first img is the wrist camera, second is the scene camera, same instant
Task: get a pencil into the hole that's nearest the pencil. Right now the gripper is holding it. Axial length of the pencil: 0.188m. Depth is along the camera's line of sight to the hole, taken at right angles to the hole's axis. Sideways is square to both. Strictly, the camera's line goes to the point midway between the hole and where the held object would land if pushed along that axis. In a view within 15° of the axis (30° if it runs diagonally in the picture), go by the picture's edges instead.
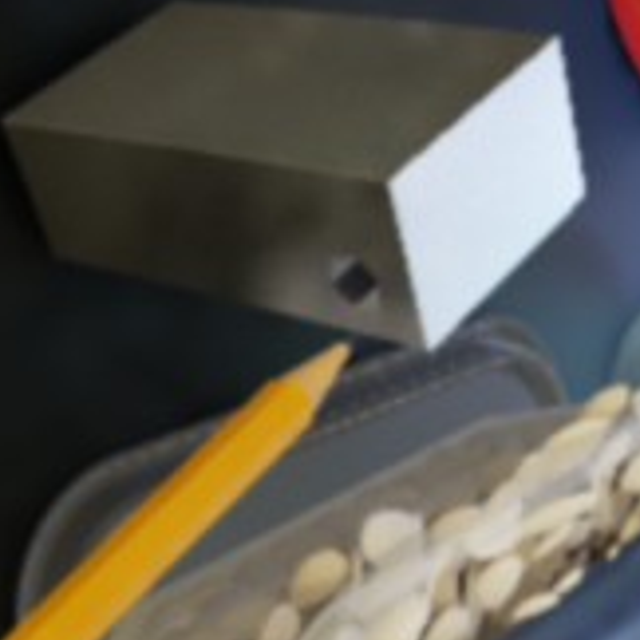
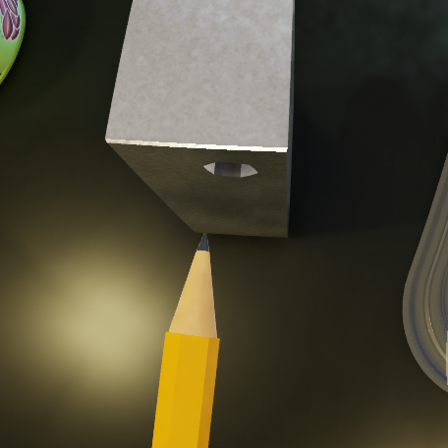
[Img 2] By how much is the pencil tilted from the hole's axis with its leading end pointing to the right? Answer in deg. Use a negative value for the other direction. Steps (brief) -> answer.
Leading end at (205, 232)
30 mm back along its center line: (182, 425)
If it were straight, that would be at (189, 424)
The difference has a component of 6.8 px to the left
At about 6.93 px/mm, that's 6.8 / 6.93 = 1.0 mm
Its rear end leans asin(1.0 / 30) = 2° that way, so its leading end points to the right
Answer: 2

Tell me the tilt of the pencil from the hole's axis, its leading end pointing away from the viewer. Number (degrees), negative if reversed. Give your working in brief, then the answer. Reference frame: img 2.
If it were straight, the pencil would be seen about 81° from end-on
It's seen about 78° from end-on
Its rear end leans 81 - 78 = 3° toward the viewer, so its leading end points away from the viewer
Answer: 3

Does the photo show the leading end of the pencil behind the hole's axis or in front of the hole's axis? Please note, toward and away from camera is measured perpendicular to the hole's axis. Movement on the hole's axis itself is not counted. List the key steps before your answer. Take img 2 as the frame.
Img 2: leading end at (205, 232), hole at (230, 169)
Img 1: leading end at (355, 337), hole at (354, 282)
Let g be the gap along the axis, d the offset away from img 2's camera, and s the offset to the right in img 2
s ≈ -3.3 mm
In img 2 it looks 10.1 mm out along the axis: 0.96 g + 0.28 d + 0.01 s = 10.1
In img 1 it looks 5.8 mm across the axis (down is positive): -0.77 d + 0.64 s = 5.8
Solving: g = 13.6 mm, d = -10.3 mm
Answer: in front
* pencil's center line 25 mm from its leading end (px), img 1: (252, 439)
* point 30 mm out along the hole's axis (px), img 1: (231, 396)
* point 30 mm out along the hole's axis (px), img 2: (217, 337)
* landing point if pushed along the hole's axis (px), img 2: (213, 150)
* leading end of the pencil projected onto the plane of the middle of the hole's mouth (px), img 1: (408, 286)
